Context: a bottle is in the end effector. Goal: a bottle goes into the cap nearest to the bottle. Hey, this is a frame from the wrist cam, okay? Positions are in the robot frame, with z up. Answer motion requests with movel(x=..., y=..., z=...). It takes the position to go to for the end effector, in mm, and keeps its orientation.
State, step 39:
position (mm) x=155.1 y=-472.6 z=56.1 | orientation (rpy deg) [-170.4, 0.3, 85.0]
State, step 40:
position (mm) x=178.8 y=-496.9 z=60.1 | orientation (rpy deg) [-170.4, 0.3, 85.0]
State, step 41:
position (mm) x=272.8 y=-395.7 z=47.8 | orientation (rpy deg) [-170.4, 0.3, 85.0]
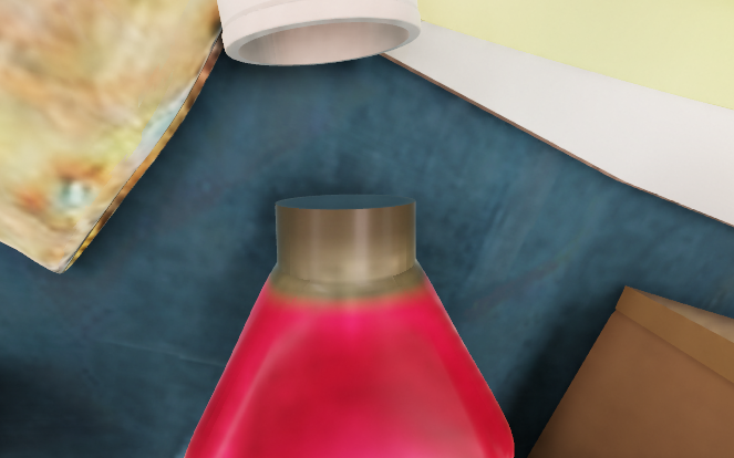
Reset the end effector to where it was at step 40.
movel(x=178.8, y=-496.9, z=60.1)

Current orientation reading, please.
[-170.4, 0.3, 85.0]

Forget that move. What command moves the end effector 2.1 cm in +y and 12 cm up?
movel(x=272.8, y=-374.7, z=167.8)
